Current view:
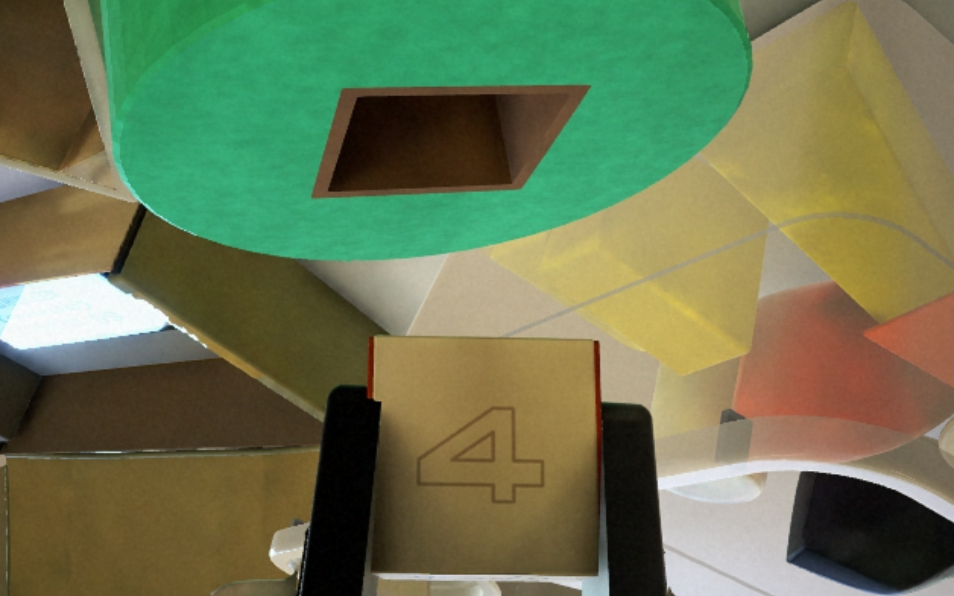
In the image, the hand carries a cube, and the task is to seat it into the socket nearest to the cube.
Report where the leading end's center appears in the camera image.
(482, 360)
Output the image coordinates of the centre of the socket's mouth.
(443, 145)
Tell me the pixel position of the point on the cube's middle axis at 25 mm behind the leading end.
(478, 542)
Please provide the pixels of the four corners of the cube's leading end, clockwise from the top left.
(367, 333), (599, 338), (577, 382), (383, 379)
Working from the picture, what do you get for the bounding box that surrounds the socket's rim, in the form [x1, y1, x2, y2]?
[327, 93, 571, 191]
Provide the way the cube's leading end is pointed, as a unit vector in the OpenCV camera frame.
[0.01, -0.97, 0.25]
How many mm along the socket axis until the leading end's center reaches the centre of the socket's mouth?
37.4 mm
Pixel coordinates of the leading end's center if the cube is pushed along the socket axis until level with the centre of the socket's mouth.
(440, 121)
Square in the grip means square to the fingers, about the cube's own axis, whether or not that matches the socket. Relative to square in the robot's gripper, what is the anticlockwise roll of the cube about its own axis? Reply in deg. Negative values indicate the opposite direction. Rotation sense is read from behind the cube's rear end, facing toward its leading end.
+1.2
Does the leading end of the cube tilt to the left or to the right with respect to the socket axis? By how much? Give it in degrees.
right, 10.6°
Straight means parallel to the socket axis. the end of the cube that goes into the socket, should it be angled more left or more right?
left
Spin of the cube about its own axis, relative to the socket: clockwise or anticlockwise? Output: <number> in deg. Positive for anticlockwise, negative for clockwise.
+14.1
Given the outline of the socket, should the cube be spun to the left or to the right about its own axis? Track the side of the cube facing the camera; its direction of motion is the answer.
right
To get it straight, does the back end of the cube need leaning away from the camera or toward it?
Toward the camera
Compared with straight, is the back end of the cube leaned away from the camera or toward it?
Away from the camera
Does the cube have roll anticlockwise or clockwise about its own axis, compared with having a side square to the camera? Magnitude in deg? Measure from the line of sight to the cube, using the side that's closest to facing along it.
clockwise, 0.8°
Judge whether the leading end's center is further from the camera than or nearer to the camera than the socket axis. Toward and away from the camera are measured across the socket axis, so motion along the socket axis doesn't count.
nearer
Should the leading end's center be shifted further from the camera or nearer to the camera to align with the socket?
further
